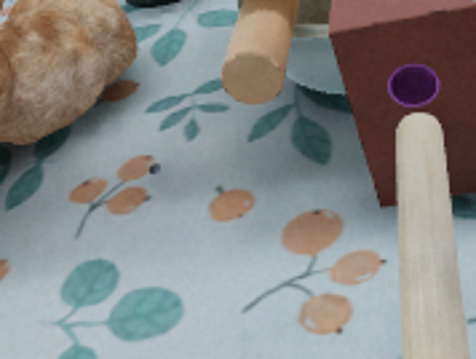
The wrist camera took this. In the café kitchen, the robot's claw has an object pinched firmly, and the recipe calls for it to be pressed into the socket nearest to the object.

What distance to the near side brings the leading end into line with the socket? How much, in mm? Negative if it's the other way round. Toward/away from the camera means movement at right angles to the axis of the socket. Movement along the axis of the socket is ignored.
-4
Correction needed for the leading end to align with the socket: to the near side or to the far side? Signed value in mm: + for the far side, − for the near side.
4
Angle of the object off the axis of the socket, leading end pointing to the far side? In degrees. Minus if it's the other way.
7.6
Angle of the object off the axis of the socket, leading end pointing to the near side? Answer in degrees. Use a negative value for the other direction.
-7.6
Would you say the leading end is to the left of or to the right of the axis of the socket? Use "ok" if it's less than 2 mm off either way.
ok
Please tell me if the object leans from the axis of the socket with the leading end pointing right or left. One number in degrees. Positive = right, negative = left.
0.2
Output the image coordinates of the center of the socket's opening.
[413, 85]
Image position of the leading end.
[419, 132]
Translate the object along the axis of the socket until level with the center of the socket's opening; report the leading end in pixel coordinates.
[414, 76]
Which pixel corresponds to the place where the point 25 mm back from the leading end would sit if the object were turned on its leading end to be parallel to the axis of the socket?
[422, 176]
